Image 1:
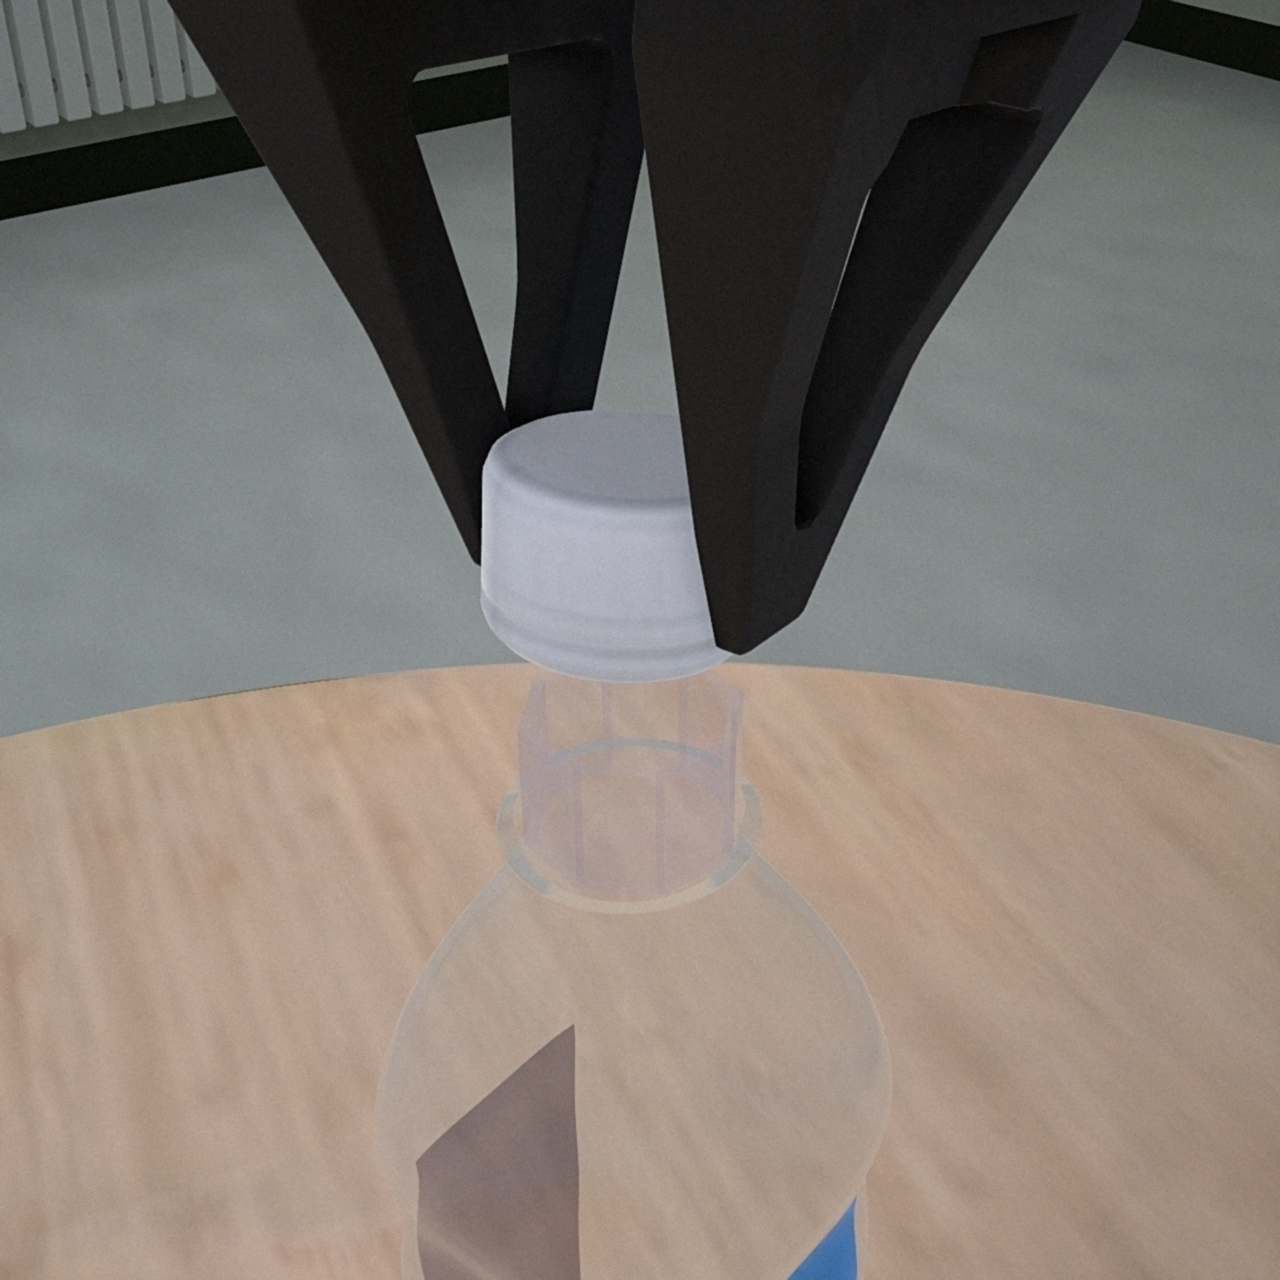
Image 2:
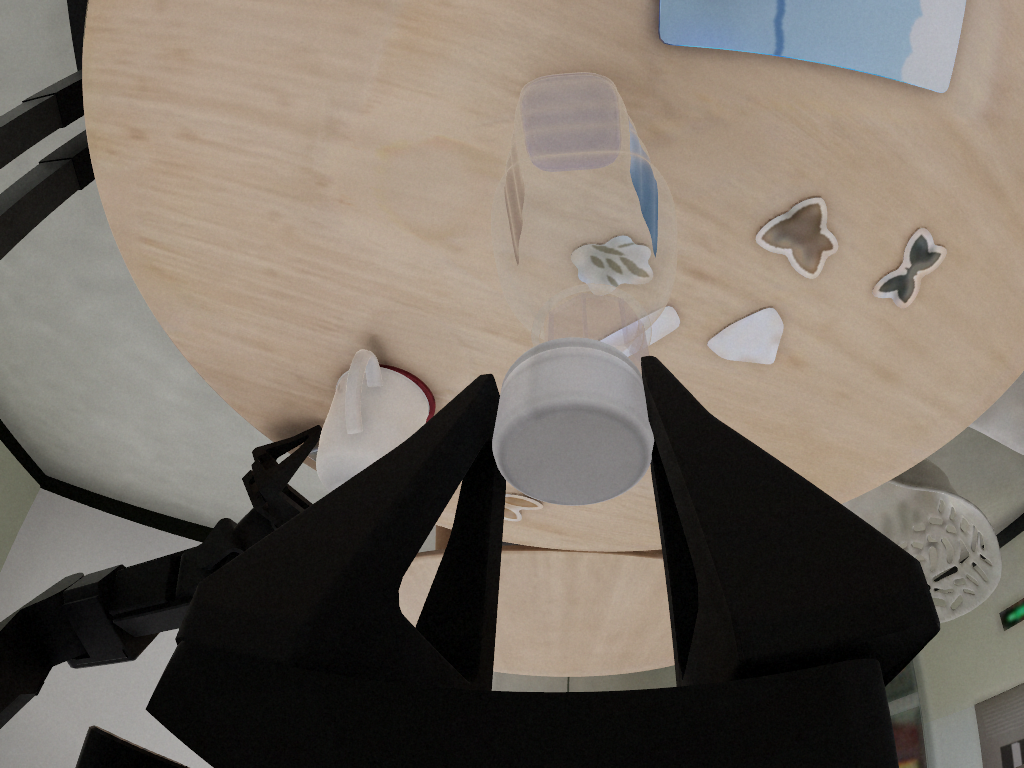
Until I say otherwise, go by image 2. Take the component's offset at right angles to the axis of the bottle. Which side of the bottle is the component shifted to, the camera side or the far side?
The camera side, 4.2 mm.
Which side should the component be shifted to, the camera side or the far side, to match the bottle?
The far side, 4.2 mm.
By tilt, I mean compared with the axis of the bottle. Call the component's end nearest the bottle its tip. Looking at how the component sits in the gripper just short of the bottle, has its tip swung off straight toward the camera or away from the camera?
Its tip has swung 7° away from the camera.
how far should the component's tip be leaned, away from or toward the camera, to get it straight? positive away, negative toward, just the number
-7°
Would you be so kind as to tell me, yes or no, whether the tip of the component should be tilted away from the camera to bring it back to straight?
No
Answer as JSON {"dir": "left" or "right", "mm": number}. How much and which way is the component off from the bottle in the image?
{"dir": "left", "mm": 5.5}
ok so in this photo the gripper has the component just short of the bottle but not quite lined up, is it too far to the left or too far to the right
too far to the left
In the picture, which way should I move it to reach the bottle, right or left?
right
